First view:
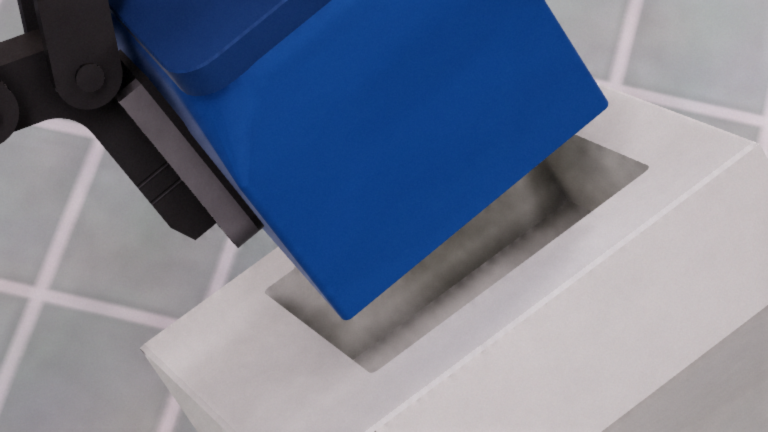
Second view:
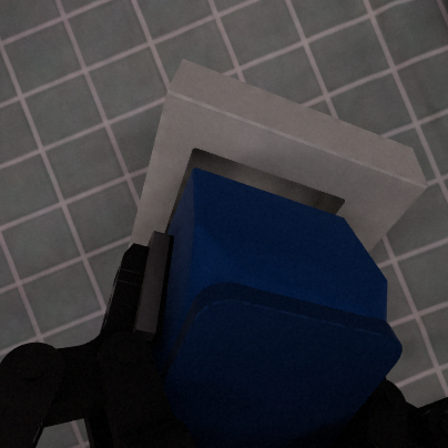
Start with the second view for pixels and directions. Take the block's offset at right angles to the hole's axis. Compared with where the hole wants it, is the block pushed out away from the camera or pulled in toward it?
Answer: Pulled in
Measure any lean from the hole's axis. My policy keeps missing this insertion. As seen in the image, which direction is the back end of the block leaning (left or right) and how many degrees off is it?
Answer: Right, 11 degrees
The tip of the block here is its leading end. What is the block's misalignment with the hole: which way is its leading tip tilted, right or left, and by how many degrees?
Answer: Left, 11 degrees
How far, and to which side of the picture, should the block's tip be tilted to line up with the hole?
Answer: 11° to the right
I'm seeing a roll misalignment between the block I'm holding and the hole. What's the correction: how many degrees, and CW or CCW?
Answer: 4° CCW
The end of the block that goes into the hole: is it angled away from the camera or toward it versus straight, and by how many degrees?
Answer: Away from the camera, 14°
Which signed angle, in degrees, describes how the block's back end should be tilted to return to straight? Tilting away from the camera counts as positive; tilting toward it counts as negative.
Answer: +14°
